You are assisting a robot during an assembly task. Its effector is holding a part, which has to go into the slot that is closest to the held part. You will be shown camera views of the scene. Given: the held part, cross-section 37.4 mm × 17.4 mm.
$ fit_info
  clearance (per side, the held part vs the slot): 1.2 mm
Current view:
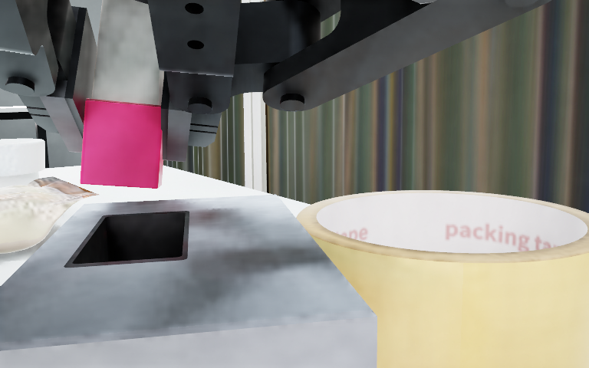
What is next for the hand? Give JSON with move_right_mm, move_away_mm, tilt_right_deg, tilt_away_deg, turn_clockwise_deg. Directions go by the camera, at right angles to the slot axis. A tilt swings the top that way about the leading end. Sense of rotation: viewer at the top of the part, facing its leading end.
{"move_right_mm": 2.0, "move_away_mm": -26.5, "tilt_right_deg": -7, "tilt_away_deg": -8, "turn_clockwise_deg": 2}

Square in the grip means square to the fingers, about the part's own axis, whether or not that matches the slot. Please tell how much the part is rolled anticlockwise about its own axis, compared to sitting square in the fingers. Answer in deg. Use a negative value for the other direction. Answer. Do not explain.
+1

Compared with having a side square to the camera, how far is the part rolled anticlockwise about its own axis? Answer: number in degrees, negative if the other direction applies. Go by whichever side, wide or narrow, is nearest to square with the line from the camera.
-5
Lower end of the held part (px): (126, 184)
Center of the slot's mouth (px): (138, 233)
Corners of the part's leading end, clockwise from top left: (79, 184), (101, 181), (161, 185), (158, 188)
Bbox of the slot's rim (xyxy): [71, 212, 185, 264]
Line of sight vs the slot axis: 76°
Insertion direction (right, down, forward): [0.02, 0.99, 0.16]
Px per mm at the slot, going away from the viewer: 1.1
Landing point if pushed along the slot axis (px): (128, 210)
